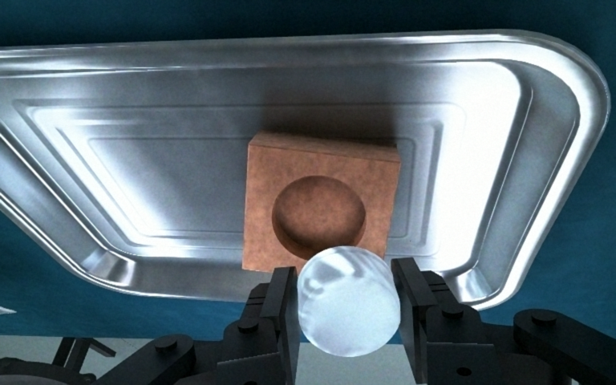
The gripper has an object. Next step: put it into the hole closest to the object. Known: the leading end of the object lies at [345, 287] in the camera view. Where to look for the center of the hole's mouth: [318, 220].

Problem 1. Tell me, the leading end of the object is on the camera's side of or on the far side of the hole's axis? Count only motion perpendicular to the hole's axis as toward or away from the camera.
Far side

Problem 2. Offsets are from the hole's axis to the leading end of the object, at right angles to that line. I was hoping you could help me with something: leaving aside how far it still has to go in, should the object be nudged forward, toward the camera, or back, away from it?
forward

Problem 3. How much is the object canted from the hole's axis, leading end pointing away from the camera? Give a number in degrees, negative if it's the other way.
-1

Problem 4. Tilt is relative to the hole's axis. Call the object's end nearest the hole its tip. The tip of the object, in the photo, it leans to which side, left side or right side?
left

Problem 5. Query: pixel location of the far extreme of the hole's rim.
[314, 262]

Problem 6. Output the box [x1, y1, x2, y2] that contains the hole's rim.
[271, 175, 366, 261]

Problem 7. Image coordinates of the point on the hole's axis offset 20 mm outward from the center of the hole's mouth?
[314, 243]

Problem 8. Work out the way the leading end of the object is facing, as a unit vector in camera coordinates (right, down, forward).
[0.02, -0.38, 0.92]

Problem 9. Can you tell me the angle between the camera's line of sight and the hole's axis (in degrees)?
25°

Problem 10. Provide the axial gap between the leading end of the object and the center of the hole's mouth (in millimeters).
29.9 mm

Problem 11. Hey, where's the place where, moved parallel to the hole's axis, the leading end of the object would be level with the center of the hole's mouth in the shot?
[346, 245]

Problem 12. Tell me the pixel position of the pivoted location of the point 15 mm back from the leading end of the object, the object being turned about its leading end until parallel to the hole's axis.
[344, 314]

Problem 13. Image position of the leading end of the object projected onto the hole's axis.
[312, 257]

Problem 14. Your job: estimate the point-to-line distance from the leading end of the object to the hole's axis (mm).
15.3 mm
